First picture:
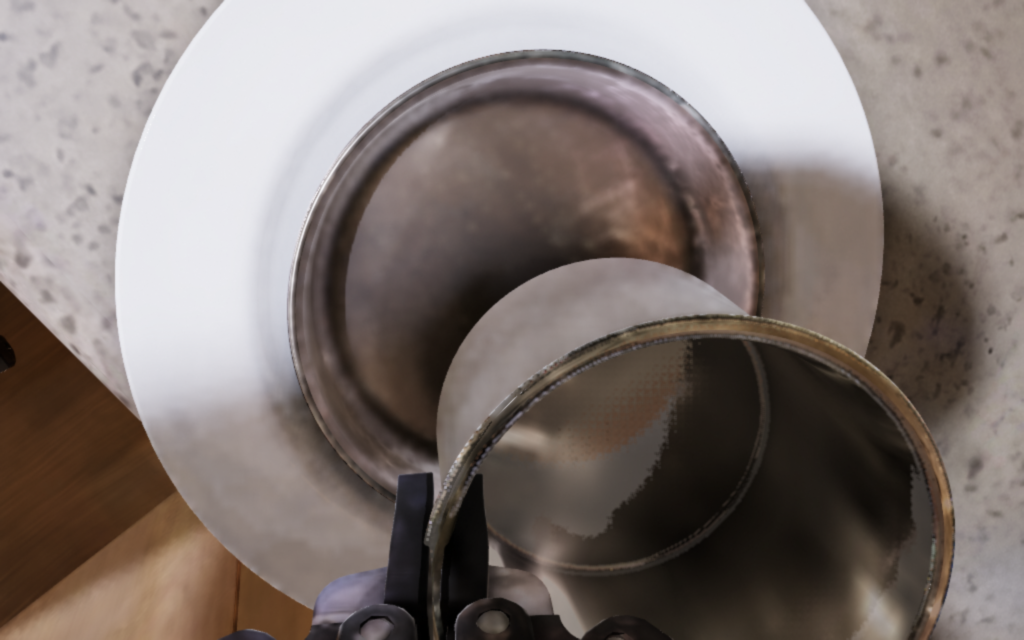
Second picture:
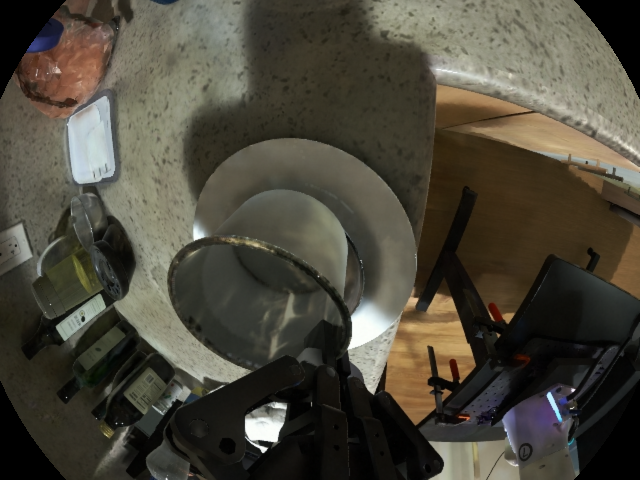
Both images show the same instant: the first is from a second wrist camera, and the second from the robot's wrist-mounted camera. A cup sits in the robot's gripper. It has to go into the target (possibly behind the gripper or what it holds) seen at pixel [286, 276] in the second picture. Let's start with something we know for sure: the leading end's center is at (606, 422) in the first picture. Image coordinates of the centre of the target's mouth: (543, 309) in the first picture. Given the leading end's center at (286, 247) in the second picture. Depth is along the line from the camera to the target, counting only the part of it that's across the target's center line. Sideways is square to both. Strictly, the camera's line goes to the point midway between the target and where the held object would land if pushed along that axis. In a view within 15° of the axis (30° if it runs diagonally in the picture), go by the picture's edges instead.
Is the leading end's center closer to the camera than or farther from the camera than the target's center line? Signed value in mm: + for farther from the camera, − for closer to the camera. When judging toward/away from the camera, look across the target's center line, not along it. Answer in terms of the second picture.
-30.5

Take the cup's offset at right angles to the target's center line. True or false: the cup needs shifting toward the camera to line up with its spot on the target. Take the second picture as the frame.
False

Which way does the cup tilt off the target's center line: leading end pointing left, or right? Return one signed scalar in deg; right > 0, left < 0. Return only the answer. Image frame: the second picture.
-9

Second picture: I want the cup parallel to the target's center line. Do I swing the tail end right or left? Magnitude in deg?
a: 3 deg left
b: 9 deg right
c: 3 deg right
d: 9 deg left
d

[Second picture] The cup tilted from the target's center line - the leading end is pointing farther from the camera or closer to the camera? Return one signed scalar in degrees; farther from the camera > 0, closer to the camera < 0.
0

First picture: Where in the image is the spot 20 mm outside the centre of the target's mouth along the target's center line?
(567, 328)

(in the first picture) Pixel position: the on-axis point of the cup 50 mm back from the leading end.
(654, 508)

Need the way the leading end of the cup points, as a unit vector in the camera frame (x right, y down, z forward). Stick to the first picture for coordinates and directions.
[-0.10, -0.25, 0.96]

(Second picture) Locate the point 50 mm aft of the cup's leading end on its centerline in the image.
(266, 289)

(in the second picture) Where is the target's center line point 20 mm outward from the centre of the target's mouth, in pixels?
(277, 289)

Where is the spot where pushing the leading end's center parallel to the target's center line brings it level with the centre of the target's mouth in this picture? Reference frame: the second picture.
(291, 242)

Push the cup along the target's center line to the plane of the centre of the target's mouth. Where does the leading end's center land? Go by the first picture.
(594, 410)

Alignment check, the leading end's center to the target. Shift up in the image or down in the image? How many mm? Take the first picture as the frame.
up, 30.4 mm

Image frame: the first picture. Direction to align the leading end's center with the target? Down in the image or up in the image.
up
